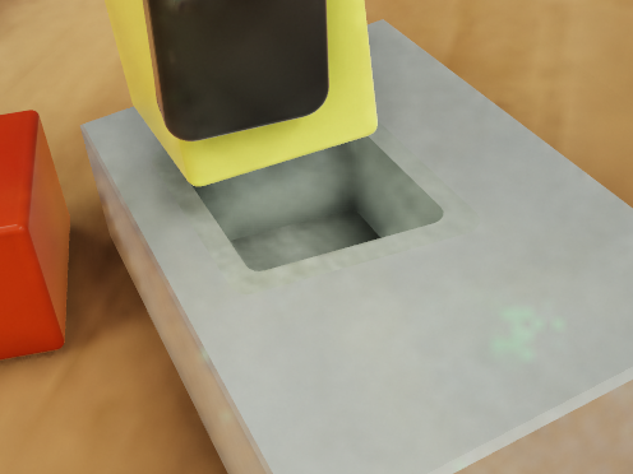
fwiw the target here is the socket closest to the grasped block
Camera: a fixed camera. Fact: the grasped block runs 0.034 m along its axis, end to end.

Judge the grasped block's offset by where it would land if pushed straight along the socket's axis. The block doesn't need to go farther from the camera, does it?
No, it doesn't.

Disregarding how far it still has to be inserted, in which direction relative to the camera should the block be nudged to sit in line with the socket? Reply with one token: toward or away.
toward

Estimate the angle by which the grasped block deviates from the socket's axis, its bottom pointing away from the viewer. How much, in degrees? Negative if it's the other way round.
-2.4

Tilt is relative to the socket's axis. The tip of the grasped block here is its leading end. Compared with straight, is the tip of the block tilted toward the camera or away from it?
The tip is tilted 2.4° toward the camera.
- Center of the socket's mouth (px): [303, 186]
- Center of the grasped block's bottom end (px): [248, 118]
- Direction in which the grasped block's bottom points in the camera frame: [0.17, 0.84, 0.51]
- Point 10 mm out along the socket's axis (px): [297, 134]
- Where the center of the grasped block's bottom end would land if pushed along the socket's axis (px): [255, 166]
